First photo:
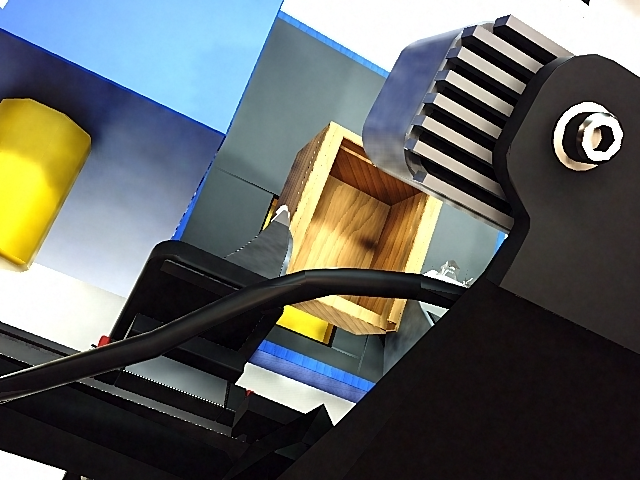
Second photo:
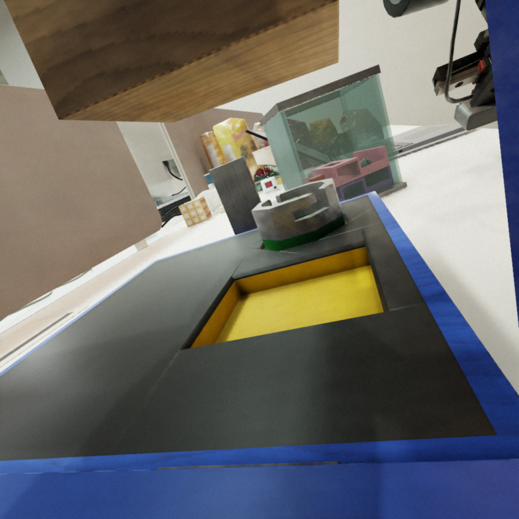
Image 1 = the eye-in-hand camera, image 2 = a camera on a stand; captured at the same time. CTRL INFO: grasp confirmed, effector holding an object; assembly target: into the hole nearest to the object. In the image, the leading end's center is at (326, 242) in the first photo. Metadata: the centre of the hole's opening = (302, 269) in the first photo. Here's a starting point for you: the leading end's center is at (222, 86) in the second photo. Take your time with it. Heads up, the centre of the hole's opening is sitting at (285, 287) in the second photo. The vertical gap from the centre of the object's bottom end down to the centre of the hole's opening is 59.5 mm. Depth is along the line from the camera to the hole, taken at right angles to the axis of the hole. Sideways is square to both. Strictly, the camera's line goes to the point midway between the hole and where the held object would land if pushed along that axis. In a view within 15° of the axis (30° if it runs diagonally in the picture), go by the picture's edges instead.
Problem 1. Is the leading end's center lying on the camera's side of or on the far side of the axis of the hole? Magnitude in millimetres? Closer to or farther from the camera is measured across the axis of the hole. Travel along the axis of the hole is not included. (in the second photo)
Camera's side, 13 mm

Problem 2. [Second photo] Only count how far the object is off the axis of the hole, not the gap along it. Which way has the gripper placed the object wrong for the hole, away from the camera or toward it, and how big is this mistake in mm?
Toward the camera, 13 mm.

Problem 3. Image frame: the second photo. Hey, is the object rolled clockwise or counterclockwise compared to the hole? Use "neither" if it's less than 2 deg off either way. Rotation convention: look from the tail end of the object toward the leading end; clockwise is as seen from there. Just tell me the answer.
neither

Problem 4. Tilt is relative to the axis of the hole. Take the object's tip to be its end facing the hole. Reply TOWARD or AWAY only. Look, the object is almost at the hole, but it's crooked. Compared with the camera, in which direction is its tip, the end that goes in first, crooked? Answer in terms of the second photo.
AWAY

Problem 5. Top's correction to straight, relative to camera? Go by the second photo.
2° away from the camera.

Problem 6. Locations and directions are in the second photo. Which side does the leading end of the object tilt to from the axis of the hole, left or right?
Left

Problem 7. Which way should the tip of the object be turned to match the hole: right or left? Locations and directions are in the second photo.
Right

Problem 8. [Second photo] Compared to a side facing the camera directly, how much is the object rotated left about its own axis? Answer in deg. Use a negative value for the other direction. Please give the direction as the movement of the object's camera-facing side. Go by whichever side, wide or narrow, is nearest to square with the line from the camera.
17
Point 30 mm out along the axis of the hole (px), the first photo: (327, 256)
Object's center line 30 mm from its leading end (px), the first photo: (360, 228)
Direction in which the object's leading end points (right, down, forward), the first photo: [-0.36, 0.16, 0.92]
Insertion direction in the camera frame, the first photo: [-0.39, 0.24, 0.89]
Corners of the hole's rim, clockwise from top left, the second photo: (231, 276), (366, 240), (387, 310), (180, 349)
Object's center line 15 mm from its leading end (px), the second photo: (200, 11)
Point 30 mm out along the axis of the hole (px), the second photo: (253, 203)
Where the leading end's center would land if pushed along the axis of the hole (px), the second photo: (301, 301)
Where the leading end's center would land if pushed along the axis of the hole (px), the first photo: (274, 273)
